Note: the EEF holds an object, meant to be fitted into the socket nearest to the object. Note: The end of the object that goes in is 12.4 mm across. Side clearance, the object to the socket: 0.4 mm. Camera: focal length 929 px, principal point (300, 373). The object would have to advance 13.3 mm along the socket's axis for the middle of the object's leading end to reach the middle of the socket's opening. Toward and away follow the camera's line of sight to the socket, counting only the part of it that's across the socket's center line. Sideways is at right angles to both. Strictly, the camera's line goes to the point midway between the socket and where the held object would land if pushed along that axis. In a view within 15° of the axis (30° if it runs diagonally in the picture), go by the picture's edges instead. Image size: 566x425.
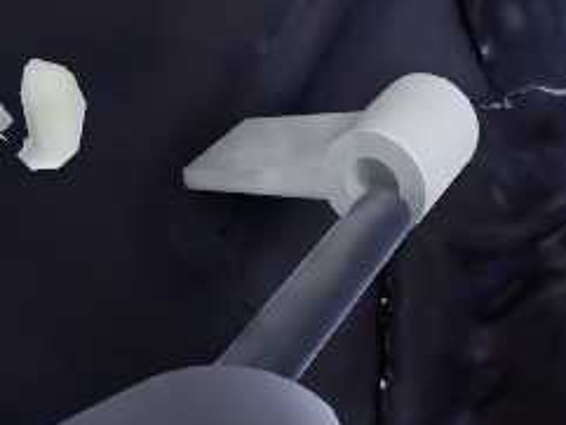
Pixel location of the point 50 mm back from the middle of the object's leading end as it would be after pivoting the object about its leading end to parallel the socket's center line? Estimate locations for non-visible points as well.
(258, 358)

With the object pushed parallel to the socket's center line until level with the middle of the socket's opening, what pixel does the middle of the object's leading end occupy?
(410, 183)

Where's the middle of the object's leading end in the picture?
(383, 214)

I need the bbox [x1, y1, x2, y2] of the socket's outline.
[345, 157, 399, 212]

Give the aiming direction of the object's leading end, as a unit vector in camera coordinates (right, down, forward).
[0.46, -0.61, 0.64]

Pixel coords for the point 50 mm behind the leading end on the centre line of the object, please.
(263, 362)

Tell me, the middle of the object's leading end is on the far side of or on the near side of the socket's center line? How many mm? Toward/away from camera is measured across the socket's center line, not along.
near side, 7.1 mm

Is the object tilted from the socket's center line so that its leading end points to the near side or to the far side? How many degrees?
0 degrees

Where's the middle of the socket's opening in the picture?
(372, 185)
